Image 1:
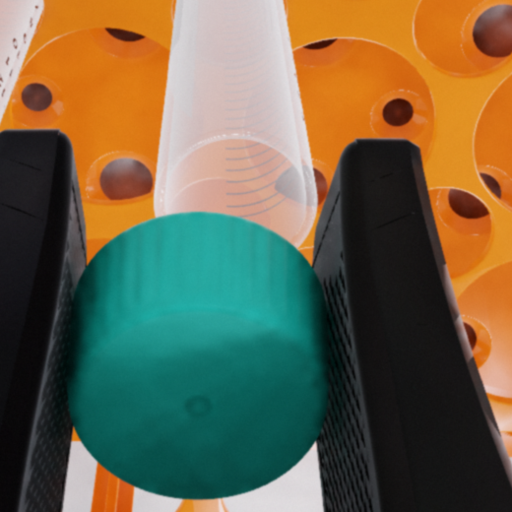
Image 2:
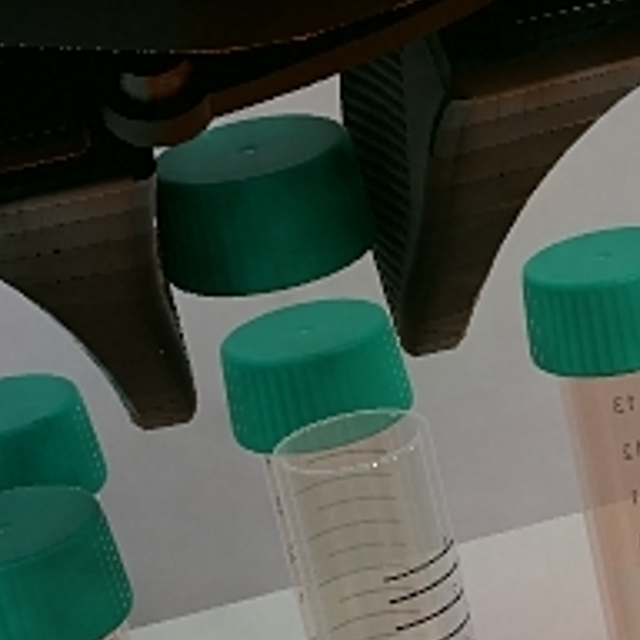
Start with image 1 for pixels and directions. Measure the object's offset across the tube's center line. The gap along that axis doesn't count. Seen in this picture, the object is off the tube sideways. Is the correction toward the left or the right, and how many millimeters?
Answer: Toward the right, 3.3 mm
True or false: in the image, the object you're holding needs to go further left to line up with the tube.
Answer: False
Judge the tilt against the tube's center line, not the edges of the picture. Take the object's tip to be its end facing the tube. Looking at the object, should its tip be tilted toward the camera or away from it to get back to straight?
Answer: away
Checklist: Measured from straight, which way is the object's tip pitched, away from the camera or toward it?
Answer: The tip is pitched 3° toward the camera.
